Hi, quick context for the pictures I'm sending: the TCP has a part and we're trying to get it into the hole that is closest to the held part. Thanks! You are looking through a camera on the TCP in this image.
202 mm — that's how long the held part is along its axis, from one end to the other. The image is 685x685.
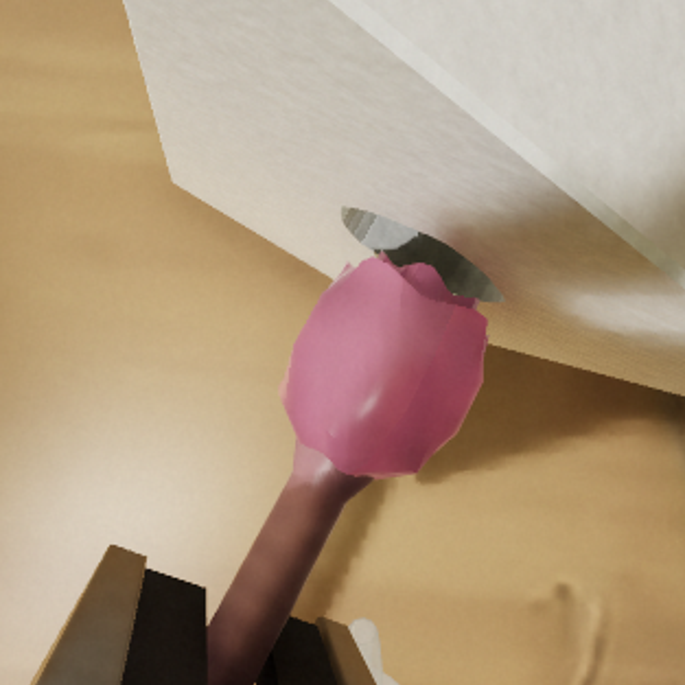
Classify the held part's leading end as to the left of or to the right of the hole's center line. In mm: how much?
2 mm right
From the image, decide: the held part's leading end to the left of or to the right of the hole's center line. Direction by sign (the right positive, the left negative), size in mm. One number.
+2
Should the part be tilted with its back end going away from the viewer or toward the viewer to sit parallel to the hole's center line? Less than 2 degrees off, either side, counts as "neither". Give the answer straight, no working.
neither
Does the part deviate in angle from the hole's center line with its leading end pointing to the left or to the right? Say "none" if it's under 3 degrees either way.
none
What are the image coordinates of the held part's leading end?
(429, 278)
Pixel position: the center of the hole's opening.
(417, 258)
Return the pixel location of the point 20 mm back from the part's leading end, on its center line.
(345, 436)
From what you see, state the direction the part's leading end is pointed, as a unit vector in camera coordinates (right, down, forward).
[0.47, -0.87, 0.13]
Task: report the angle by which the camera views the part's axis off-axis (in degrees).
79
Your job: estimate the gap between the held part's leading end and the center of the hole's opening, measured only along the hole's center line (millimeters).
1
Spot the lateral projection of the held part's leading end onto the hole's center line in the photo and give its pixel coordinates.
(412, 268)
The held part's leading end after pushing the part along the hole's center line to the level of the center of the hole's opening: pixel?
(434, 268)
